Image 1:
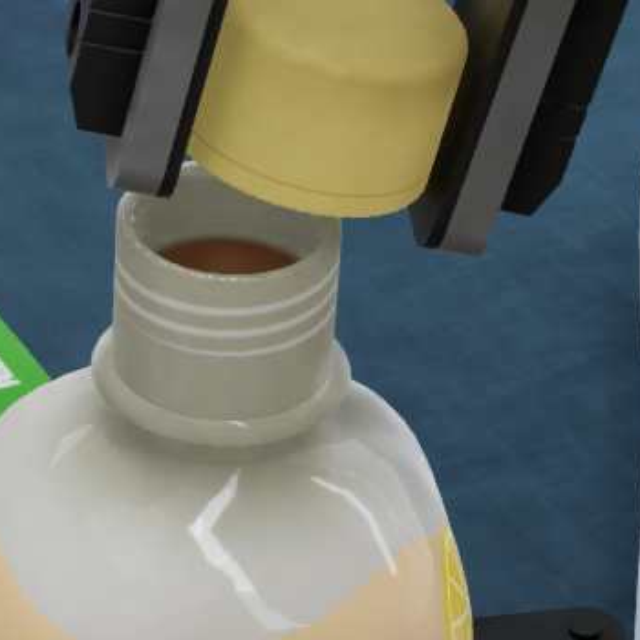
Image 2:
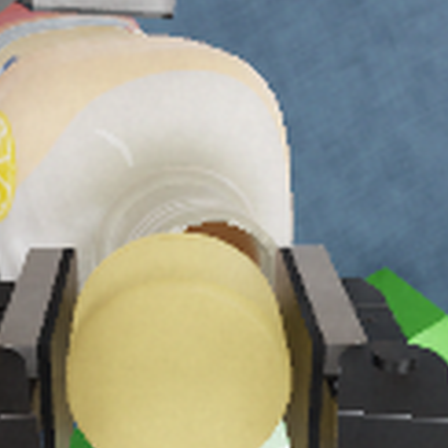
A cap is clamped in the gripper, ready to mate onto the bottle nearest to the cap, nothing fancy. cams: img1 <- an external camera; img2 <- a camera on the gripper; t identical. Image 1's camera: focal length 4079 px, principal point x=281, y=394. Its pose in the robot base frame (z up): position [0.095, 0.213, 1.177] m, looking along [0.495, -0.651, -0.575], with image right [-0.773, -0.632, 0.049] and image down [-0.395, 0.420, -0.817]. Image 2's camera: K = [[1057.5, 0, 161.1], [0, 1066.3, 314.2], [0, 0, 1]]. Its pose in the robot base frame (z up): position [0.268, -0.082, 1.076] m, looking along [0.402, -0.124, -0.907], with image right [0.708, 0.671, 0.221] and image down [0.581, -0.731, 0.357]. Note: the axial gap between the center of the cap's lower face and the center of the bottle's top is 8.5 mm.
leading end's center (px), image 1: x=296, y=145
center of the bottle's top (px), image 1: x=229, y=218
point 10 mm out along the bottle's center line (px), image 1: x=233, y=143
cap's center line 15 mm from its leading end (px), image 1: x=332, y=31
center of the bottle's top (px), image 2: x=209, y=293
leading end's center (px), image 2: x=176, y=329
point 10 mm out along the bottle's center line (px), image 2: x=227, y=316
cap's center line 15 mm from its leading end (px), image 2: x=178, y=375
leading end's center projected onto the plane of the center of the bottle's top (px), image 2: x=163, y=309
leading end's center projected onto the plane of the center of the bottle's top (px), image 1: x=292, y=208
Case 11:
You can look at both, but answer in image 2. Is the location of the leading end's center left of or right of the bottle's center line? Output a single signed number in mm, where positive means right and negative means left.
-7.4
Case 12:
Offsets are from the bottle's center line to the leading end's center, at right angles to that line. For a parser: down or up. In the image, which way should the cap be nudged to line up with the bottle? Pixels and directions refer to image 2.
up
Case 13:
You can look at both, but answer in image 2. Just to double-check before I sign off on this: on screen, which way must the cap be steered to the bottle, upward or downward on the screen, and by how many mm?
Upward, 2.0 mm
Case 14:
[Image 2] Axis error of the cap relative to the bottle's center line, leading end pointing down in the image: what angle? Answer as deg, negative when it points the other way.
-2.0
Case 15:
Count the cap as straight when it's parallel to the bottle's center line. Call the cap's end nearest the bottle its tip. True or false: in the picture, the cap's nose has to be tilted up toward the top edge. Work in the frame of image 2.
False
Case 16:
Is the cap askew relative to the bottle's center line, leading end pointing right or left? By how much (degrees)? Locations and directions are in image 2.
right, 12.7°
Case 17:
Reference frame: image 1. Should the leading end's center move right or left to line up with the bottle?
left
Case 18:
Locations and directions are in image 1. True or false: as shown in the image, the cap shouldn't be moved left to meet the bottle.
False
